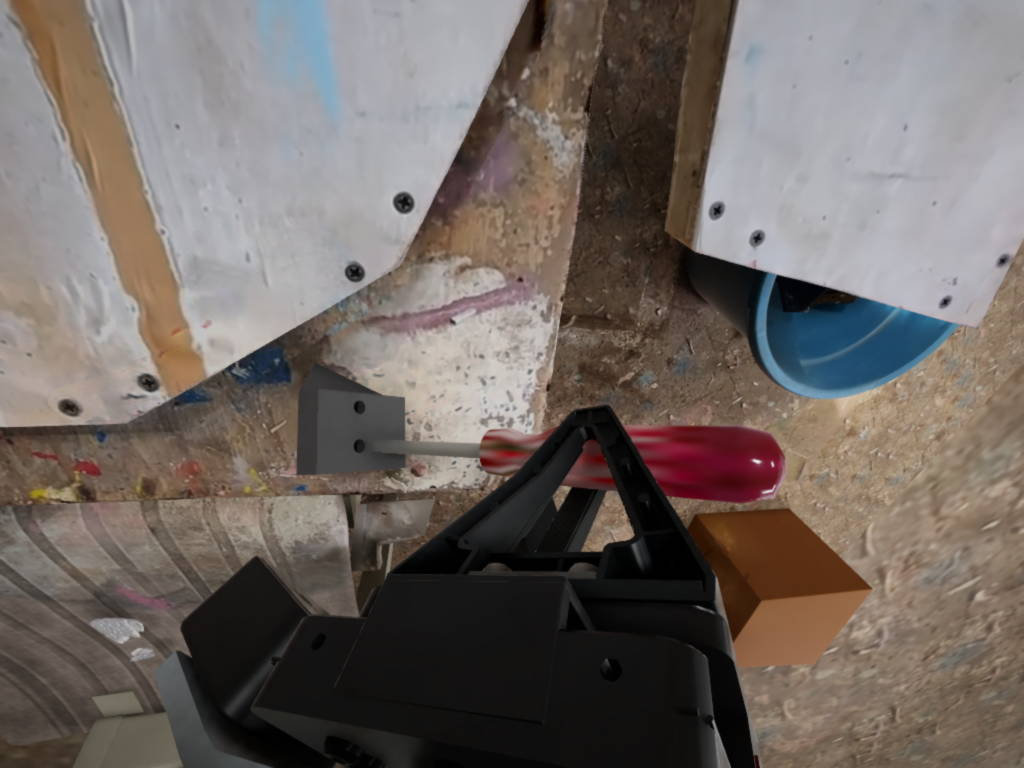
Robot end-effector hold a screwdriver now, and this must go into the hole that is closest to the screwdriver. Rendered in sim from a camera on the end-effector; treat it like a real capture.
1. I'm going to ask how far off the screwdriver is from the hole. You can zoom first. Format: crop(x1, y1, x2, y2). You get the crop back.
crop(340, 390, 440, 490)
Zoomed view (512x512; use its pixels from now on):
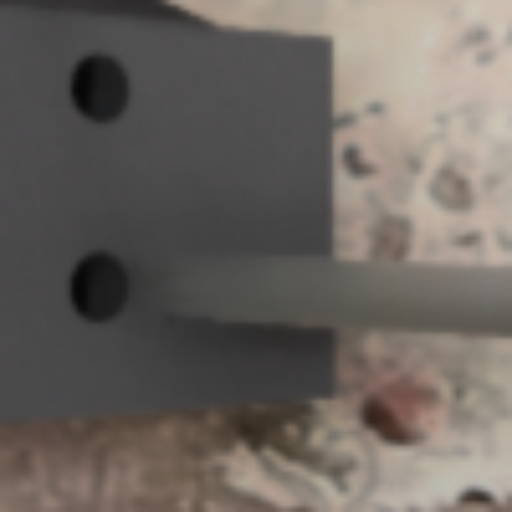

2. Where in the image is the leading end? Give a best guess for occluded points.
(144, 283)

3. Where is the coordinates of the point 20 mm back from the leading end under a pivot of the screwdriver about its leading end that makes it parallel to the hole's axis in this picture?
(291, 273)

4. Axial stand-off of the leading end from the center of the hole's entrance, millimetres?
1.5 mm

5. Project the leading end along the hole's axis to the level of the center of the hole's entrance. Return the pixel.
(134, 284)

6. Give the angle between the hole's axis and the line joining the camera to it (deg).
38°

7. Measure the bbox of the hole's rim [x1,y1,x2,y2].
[70, 251, 128, 323]

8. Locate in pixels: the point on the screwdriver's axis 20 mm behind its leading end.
(291, 290)

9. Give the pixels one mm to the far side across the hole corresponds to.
9.0

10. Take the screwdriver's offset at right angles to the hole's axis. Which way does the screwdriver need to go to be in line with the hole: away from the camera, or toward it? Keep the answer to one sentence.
It needs to go toward the camera.

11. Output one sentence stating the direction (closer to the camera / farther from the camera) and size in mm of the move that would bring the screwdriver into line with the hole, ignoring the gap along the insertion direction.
Move it 3.9 mm closer to the camera.

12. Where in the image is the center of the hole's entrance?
(99, 287)

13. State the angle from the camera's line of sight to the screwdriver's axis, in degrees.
39°

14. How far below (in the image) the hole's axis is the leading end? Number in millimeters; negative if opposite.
-0.1

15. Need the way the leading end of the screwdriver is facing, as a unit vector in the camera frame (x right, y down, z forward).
[-0.84, 0.04, 0.55]

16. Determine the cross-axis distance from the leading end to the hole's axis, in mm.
3.9 mm
